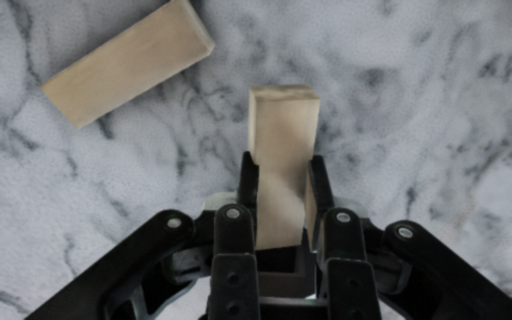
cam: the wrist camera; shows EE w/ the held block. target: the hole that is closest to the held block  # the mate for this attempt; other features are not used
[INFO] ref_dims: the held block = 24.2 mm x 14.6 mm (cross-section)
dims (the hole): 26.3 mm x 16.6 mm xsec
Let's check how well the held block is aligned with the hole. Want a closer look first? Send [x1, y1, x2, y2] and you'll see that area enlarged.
[120, 20, 410, 310]
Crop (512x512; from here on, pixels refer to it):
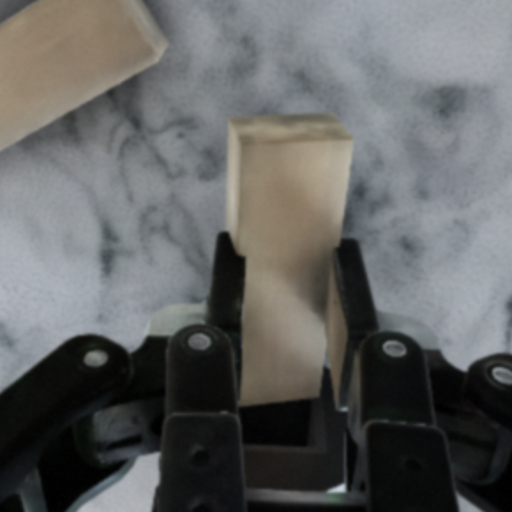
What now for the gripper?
Twist the held block 14° clockwise, as seen from its rear end. Move the held block 0.8 mm left and 10.7 mm to the near side. Then slide it straight in.
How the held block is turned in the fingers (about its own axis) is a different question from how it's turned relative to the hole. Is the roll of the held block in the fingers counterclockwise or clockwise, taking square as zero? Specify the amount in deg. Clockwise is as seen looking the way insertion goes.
Counterclockwise, 13°
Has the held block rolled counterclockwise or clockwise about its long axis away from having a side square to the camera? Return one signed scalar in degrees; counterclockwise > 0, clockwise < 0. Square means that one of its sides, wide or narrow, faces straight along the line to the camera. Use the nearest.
17
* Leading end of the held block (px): (269, 383)
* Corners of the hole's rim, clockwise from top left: (216, 395), (312, 399), (315, 447), (211, 442)
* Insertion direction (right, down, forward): [-0.03, 0.84, 0.54]
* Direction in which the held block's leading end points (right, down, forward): [-0.03, 0.84, 0.54]
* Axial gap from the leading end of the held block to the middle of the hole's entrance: 2.9 mm
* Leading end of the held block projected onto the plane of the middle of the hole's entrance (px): (269, 391)
